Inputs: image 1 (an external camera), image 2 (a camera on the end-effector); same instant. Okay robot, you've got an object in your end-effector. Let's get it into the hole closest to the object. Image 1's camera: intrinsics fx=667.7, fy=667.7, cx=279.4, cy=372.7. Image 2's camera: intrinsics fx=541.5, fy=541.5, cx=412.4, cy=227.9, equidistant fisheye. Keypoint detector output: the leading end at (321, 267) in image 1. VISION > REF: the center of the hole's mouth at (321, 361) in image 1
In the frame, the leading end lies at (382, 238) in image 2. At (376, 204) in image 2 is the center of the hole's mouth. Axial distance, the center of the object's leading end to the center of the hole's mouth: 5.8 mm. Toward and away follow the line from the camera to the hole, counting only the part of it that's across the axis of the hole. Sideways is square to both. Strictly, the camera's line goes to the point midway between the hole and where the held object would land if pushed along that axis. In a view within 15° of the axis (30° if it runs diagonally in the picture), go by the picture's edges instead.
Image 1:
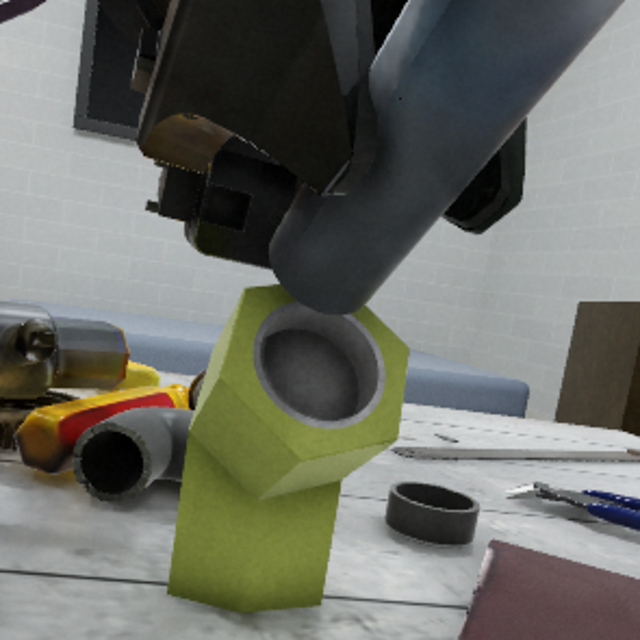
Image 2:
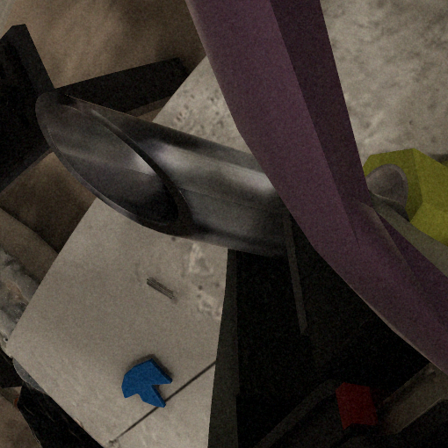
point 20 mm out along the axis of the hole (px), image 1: (358, 318)
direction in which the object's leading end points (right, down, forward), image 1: [-0.37, 0.47, 0.80]
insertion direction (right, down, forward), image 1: [-0.31, 0.41, 0.86]
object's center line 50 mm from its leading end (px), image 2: (244, 202)
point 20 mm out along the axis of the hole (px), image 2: (332, 184)
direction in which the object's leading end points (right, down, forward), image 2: [0.71, 0.21, 0.68]
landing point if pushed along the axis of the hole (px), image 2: (395, 244)
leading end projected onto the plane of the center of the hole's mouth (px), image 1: (312, 281)
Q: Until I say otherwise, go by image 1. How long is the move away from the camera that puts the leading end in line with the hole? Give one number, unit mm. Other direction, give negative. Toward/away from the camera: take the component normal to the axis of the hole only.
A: -17
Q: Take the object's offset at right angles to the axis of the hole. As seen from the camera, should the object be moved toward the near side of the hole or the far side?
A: near
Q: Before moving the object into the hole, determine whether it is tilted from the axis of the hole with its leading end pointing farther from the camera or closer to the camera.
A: closer
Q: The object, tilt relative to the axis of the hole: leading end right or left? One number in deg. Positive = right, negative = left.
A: -1
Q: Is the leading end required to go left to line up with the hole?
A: no
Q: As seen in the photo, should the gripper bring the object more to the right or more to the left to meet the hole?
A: It should bring it more to the right.
